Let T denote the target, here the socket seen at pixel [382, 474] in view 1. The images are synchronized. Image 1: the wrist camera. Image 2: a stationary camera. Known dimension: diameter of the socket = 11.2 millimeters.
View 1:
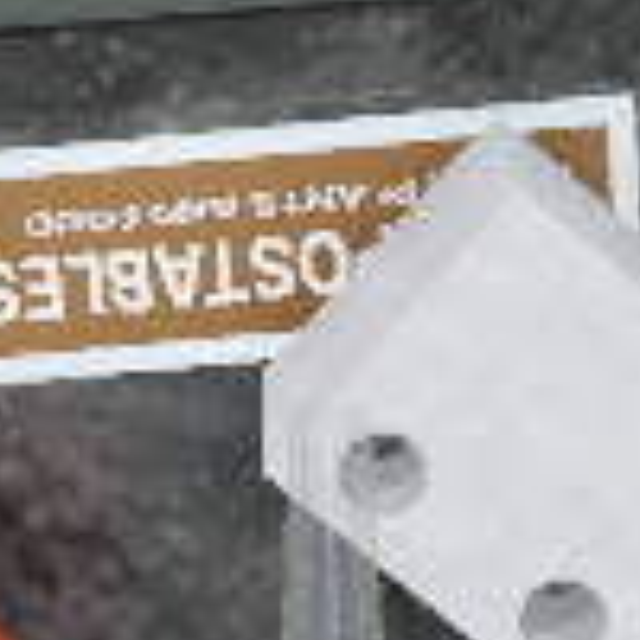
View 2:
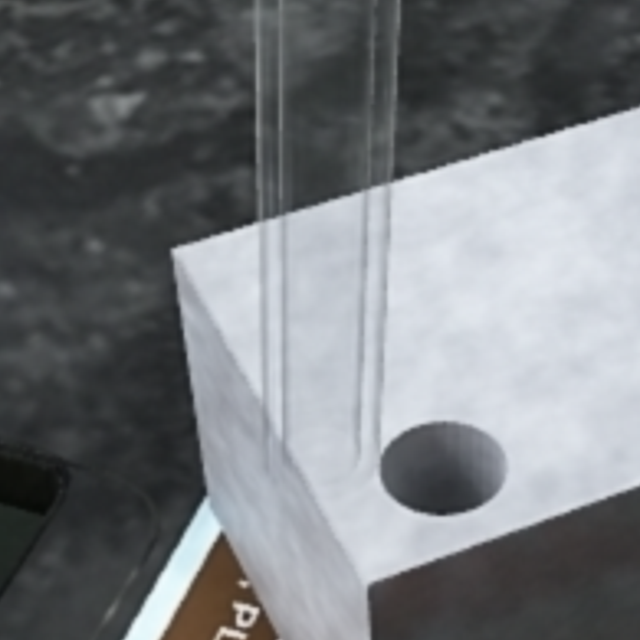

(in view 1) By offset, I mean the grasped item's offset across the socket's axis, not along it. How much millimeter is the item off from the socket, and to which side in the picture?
6 mm to the left
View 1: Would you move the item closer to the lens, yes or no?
No
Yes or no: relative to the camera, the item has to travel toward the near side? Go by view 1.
No
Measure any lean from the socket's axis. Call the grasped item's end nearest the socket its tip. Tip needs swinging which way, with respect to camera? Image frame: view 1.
Away from the camera.
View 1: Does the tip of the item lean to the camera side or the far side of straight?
It leans to the camera side, by 5°.
